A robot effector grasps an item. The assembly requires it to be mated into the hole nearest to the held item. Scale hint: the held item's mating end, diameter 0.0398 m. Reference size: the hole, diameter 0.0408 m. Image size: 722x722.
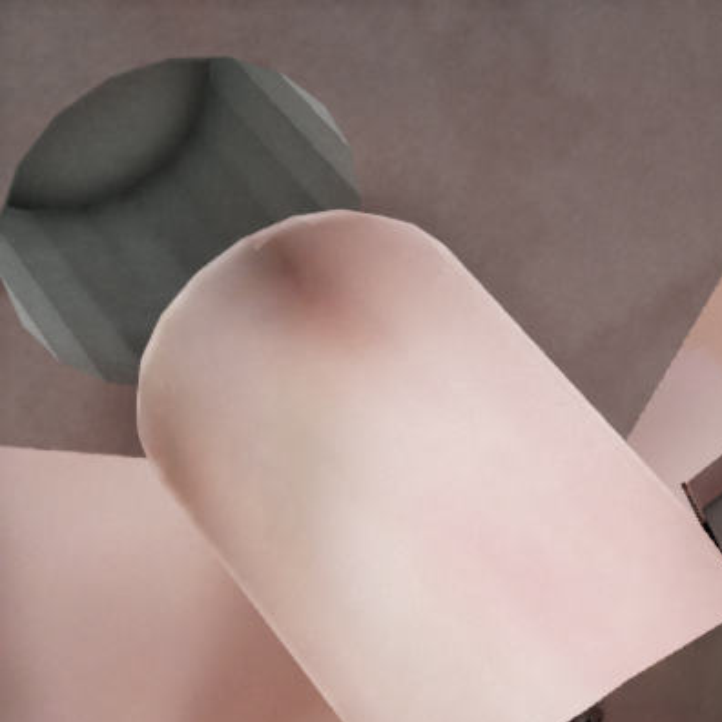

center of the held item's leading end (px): (291, 347)
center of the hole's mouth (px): (191, 234)
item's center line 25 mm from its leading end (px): (421, 503)
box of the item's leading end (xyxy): [132, 205, 434, 473]
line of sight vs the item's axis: 52°
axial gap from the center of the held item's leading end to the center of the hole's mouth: 16 mm
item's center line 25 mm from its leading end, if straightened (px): (406, 488)
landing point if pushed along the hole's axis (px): (226, 267)
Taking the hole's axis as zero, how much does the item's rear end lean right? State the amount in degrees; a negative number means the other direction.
1
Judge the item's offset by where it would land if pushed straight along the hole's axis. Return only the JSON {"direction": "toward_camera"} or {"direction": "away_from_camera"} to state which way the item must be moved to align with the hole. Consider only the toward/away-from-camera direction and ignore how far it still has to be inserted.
{"direction": "toward_camera"}
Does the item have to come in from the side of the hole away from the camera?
Yes
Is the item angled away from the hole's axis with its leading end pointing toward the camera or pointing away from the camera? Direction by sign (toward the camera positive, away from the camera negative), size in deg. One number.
8
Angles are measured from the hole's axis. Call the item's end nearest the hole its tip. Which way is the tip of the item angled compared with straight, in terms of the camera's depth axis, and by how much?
Toward the camera, 8°
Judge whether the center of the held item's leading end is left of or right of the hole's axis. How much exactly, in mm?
1 mm right
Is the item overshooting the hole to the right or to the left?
right
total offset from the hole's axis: 6 mm
